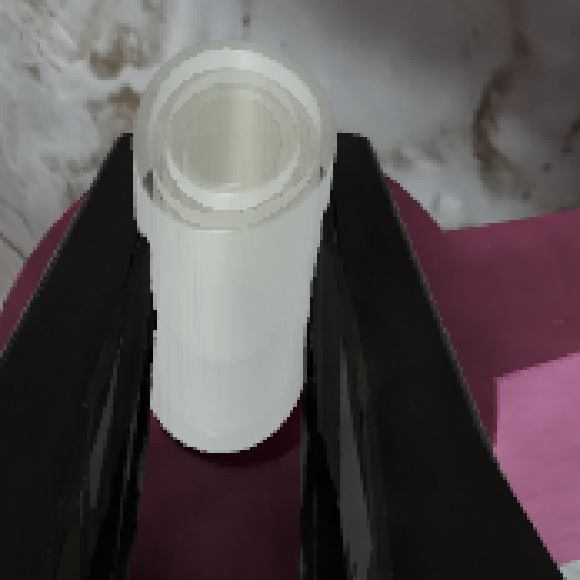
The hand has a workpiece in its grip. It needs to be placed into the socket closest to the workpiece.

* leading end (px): (224, 354)
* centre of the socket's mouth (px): (242, 350)
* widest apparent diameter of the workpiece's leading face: 187 px
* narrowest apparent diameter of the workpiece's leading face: 165 px
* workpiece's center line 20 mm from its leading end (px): (229, 242)
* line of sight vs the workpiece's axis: 22 deg
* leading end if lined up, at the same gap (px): (242, 336)
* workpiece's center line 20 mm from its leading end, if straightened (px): (223, 217)

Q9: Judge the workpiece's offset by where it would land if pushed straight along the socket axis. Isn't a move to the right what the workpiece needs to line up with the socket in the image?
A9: Yes

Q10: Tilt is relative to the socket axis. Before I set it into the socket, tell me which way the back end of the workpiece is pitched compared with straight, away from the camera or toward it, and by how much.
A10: Toward the camera by 6°

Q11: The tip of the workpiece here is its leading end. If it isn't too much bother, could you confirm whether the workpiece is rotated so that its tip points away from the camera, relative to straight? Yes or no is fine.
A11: Yes

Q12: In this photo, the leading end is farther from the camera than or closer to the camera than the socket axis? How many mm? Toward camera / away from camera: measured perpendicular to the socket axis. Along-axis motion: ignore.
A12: 2 mm closer

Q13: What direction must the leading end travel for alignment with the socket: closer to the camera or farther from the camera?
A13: farther

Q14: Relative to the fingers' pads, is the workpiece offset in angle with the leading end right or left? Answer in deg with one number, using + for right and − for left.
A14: 0
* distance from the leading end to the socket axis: 2 mm
